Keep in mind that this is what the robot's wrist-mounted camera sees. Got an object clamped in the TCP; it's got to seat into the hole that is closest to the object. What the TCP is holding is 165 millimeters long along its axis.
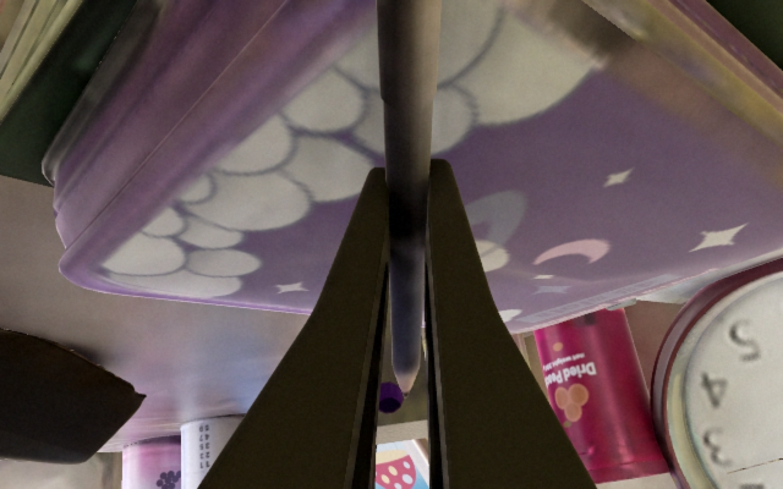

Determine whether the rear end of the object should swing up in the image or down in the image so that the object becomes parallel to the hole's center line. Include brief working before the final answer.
Leading end at (405, 396)
50 mm back along its center line: (406, 314)
If it were straight, that would be at (406, 355)
The difference has a component of 43.1 px up in the image
At about 4.43 px/mm, that's 43.1 / 4.43 = 9.7 mm
Its rear end leans asin(9.7 / 50) = 11° that way, so its leading end points down in the image
=> down

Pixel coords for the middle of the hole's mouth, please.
(387, 397)

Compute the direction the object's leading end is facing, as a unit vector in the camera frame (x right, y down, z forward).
[0.02, 0.56, 0.83]

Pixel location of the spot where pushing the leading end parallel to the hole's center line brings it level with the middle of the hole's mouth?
(405, 398)

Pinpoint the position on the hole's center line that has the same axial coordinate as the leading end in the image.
(387, 395)
